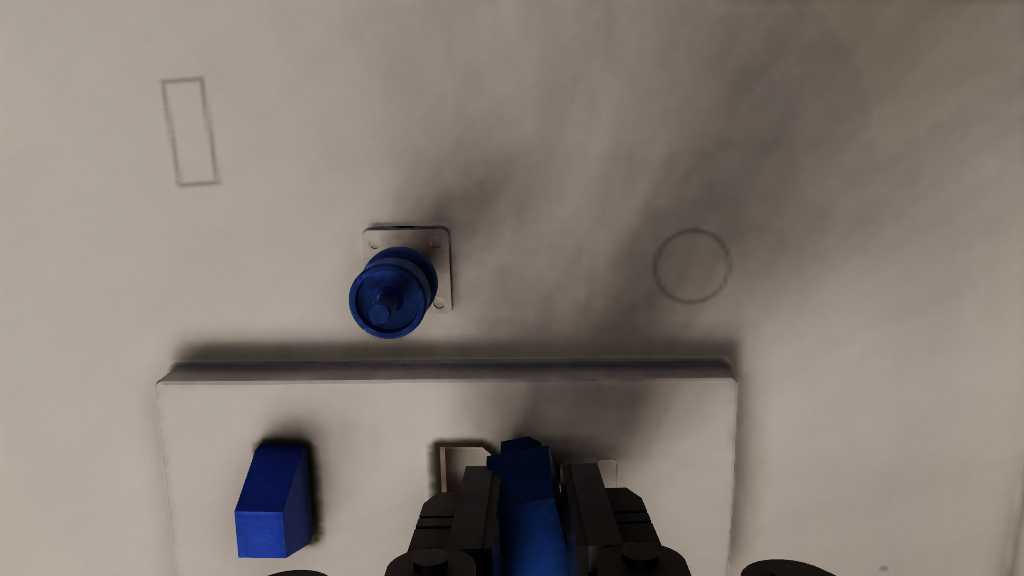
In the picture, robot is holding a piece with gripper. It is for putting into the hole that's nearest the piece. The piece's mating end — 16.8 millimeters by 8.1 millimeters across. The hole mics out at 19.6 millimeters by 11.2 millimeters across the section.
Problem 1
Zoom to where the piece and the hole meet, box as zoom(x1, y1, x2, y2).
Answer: zoom(430, 246, 760, 576)
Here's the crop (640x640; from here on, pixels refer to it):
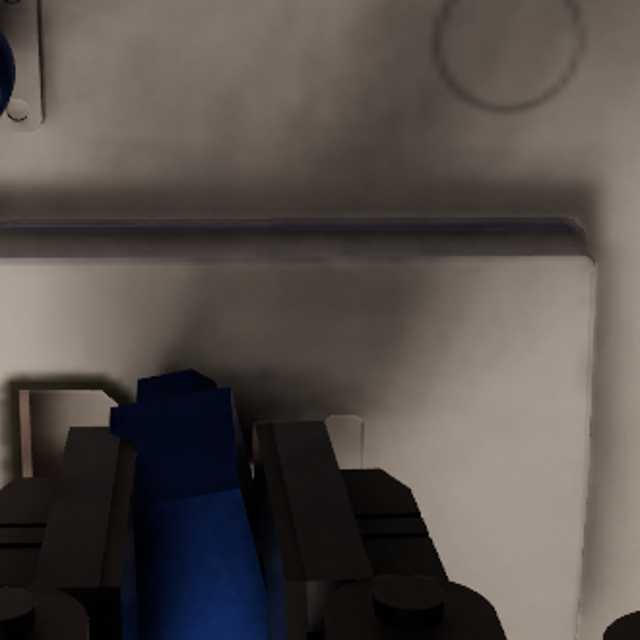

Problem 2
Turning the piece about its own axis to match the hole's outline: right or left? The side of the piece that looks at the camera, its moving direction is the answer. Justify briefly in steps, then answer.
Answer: Across its leading end, its midline runs from [154, 447] to [228, 433]
Matched to the hole, that would run from [153, 440] to [229, 440]
So it's rolled about 12° left
Answer: Right

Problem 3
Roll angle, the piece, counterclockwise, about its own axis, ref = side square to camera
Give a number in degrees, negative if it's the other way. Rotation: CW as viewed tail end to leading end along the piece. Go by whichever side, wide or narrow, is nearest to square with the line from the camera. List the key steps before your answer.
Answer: Across its leading end, its midline runs from [154, 447] to [228, 433]
Square to the camera, that would run from [153, 441] to [229, 439]
So it's rolled about 10° counterclockwise
Answer: +10

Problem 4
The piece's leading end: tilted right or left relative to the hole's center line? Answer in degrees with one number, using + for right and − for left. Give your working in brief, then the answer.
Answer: Leading end at [191, 440]
20 mm back along its center line: [196, 559]
If it were straight, that would be at [192, 540]
The difference has a component of 5.3 px right
At about 10.92 px/mm, that's 5.3 / 10.92 = 0.5 mm
Its tail end leans asin(0.5 / 20) = 1° that way, so its leading end points left
Answer: -1

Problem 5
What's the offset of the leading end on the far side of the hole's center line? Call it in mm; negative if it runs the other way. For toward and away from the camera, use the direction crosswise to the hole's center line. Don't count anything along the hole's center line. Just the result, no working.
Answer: -5.9

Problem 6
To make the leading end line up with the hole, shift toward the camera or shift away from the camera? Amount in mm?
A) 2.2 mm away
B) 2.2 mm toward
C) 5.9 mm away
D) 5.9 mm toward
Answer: C

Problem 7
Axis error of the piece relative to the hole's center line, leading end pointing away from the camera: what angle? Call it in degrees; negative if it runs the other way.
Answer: -6

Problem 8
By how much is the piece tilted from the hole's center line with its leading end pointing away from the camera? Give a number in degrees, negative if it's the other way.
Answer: -6

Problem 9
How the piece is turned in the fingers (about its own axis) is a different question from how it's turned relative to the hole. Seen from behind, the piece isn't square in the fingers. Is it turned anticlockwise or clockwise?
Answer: anticlockwise

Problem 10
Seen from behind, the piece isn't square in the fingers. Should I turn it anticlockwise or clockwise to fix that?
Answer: clockwise

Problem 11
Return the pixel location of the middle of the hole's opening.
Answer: [74, 477]

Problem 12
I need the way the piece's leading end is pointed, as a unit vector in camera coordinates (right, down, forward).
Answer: [0.00, -0.33, 0.94]

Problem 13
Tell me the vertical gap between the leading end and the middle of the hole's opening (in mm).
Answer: 1.5

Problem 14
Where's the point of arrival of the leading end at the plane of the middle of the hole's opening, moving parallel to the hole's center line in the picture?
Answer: [191, 433]
